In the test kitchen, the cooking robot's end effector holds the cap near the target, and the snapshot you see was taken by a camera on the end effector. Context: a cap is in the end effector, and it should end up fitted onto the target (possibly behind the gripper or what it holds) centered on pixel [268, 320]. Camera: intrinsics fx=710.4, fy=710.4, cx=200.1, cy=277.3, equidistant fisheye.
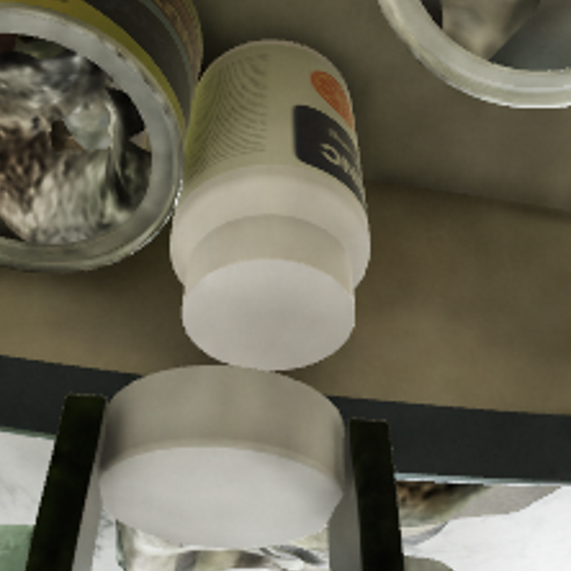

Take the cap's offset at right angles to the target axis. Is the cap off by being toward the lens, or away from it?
Toward the lens, 8.0 mm.
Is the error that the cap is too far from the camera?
No
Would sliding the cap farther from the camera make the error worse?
No
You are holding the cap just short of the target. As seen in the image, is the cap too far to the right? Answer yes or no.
No
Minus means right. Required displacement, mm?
-8.4 mm
